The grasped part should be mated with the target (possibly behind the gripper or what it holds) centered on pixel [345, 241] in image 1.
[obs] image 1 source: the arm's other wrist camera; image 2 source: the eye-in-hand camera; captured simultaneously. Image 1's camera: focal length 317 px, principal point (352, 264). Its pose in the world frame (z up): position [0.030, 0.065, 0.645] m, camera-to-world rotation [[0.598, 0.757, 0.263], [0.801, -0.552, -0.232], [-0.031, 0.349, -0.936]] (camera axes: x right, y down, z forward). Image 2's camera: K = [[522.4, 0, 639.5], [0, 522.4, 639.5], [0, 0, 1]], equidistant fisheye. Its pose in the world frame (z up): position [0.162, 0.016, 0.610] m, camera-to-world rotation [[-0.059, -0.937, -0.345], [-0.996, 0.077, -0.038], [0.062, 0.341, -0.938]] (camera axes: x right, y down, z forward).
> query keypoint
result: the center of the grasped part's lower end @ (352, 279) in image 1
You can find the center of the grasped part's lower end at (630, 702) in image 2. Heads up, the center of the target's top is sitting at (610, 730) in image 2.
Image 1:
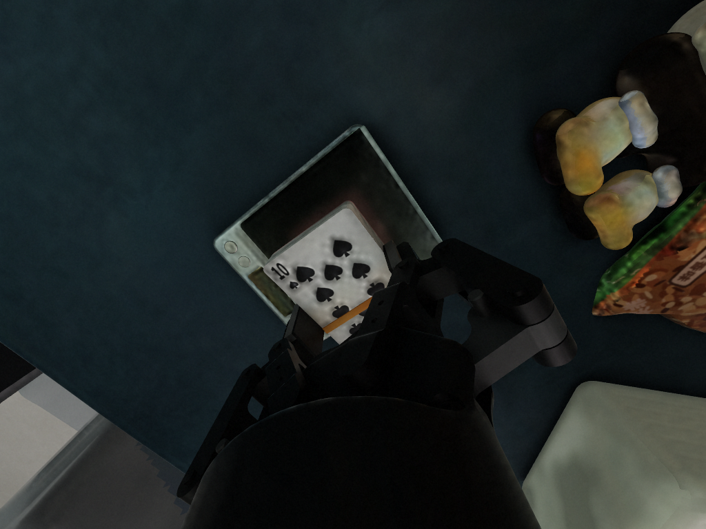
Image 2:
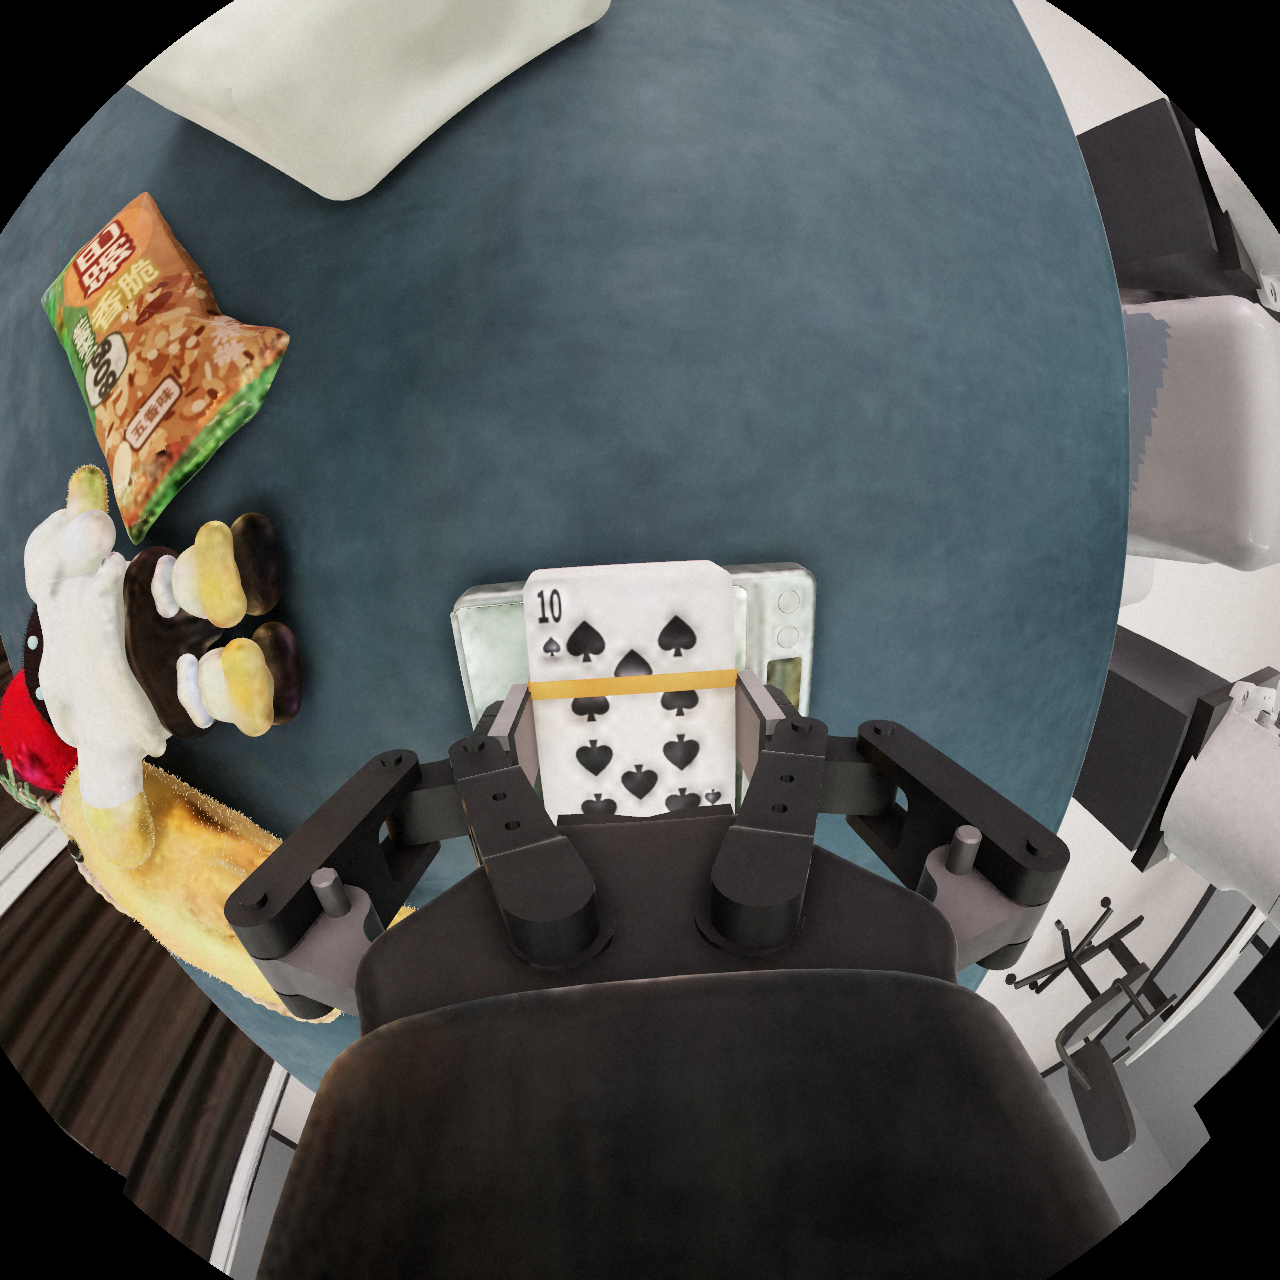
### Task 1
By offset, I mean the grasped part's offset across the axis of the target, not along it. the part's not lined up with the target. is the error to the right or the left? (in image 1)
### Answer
to the right
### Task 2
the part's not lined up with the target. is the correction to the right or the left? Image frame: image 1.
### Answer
to the left
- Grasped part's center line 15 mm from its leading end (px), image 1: (354, 292)
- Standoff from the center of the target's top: 16 mm
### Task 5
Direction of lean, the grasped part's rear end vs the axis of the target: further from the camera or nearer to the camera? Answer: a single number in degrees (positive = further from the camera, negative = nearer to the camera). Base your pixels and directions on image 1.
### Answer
8
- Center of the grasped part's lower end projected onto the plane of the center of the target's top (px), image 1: (353, 269)
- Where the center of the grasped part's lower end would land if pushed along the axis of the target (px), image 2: (628, 681)
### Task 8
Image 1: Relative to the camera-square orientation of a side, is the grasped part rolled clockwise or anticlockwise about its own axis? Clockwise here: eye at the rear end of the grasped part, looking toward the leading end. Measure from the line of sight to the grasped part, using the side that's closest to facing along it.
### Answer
Anticlockwise
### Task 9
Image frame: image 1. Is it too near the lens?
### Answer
No
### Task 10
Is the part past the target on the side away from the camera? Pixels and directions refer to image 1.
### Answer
Yes
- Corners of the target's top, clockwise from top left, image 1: (238, 225), (363, 125), (451, 256), (332, 332)
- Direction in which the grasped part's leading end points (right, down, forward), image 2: [-0.04, -0.16, 0.99]
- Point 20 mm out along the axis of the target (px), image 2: (610, 760)
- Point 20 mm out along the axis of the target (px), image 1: (343, 250)
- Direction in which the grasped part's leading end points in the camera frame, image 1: [-0.09, -0.48, 0.87]
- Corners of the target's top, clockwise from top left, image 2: (451, 610), (747, 587), (740, 820), (501, 838)
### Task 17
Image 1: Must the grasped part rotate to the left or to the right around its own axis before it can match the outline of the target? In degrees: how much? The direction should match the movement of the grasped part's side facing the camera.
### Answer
Left, 1°
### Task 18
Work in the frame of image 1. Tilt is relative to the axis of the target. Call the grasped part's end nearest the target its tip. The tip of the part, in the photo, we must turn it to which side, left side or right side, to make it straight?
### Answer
right
